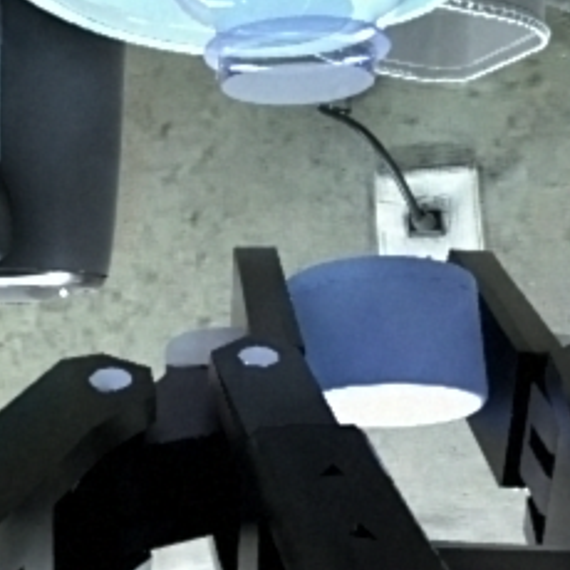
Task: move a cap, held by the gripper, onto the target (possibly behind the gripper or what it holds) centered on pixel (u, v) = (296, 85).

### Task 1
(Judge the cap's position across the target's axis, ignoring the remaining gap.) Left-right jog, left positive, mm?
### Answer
10.8 mm
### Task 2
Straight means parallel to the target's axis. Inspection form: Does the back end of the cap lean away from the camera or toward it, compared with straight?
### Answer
The back end leans 15° toward the camera.
